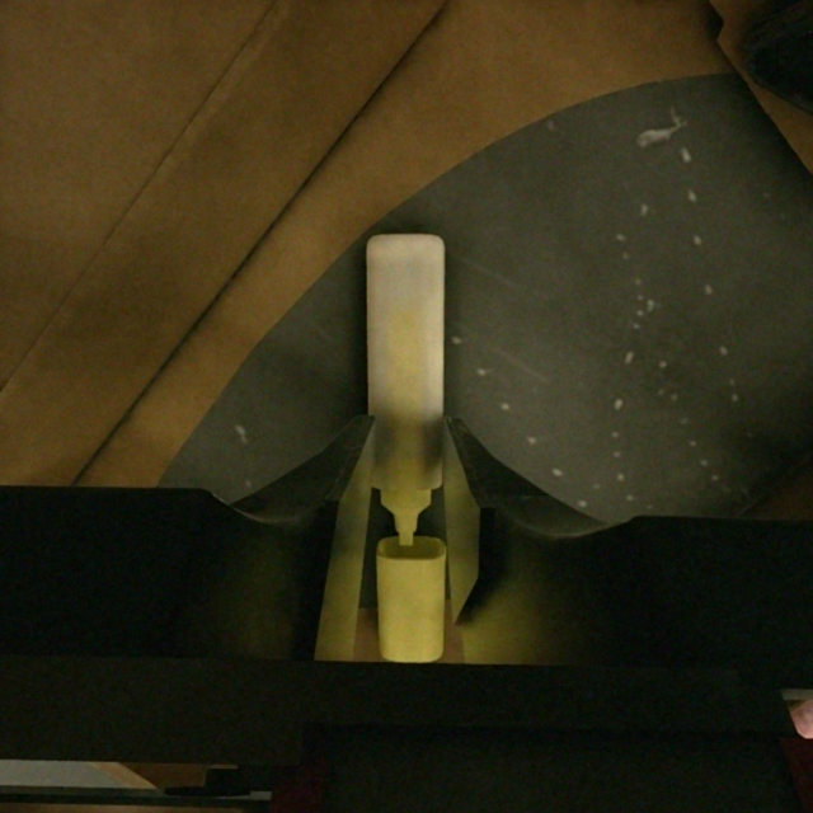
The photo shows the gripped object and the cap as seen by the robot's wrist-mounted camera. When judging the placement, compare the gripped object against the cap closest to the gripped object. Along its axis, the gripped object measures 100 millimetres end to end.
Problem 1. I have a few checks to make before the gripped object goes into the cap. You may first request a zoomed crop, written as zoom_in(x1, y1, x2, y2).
zoom_in(330, 460, 480, 610)
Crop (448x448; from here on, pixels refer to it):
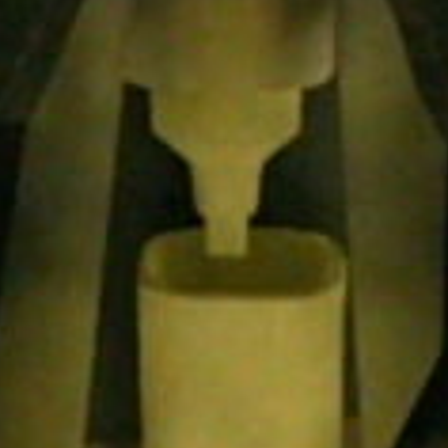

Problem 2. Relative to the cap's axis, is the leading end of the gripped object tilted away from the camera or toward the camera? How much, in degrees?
Toward, 2°

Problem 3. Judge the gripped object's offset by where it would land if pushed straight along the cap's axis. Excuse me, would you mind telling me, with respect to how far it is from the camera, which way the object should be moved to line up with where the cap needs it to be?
Farther from the camera

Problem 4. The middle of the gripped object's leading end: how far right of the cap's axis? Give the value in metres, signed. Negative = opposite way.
-0.0017

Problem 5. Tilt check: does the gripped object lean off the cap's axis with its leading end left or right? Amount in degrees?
0°
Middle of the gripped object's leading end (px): [226, 252]
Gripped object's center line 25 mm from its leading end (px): [225, 46]
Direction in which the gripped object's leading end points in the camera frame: [0.00, 0.98, 0.22]
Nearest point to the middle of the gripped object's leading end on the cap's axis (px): [241, 244]
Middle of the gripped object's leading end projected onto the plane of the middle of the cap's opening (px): [226, 270]
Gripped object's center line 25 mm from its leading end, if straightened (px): [224, 48]
